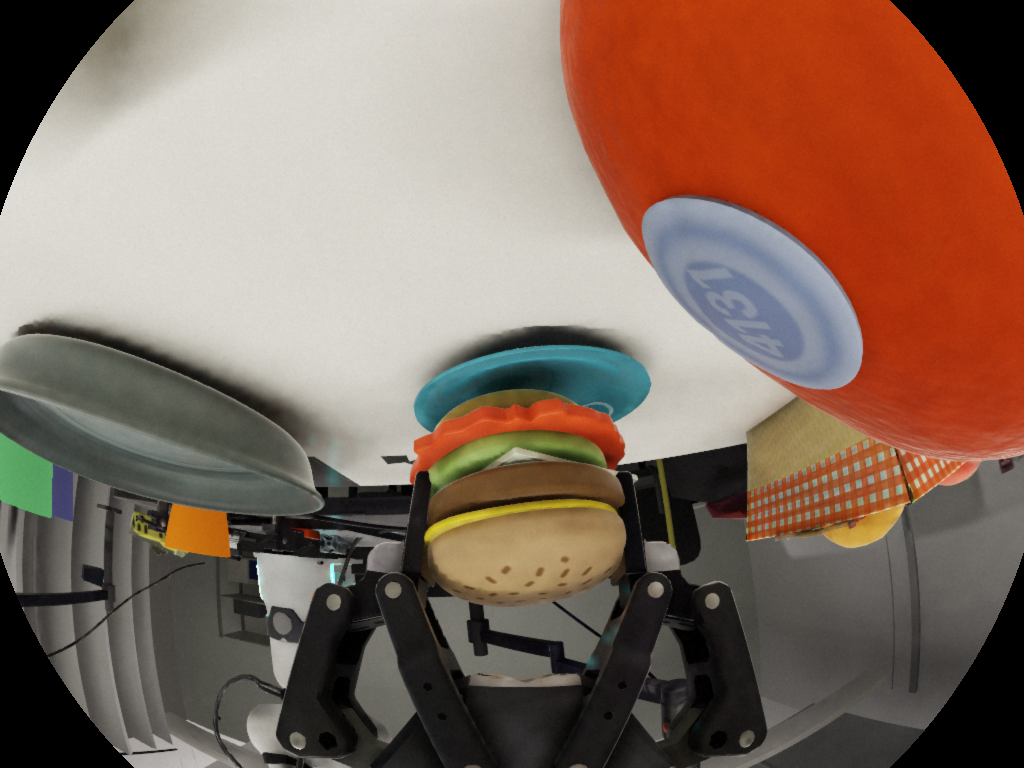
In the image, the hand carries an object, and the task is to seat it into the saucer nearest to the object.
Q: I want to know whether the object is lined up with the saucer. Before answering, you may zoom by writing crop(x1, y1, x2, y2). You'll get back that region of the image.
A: crop(220, 210, 770, 760)
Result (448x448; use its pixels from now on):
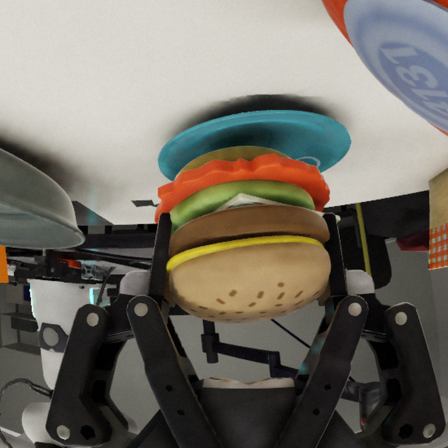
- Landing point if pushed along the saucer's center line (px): (235, 163)
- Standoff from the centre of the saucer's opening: 10 mm
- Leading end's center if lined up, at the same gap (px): (260, 181)
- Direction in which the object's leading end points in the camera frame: [-0.11, -0.75, 0.65]
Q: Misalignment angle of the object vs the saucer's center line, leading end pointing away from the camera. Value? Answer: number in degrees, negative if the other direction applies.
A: 14.6
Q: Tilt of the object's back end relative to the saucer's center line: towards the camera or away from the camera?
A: Towards
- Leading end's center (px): (237, 182)
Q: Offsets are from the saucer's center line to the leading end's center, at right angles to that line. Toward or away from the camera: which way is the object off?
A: Toward the camera
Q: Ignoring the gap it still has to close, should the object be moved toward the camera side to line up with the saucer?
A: No
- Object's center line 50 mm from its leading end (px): (250, 283)
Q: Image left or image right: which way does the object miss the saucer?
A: Image left
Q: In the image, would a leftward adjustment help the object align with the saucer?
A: No
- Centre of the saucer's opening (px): (257, 163)
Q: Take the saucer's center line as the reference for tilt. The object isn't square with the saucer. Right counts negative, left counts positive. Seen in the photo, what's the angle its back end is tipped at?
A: -1.7°
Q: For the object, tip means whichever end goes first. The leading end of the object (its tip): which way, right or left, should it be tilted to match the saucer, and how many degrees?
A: Right, 1.7°
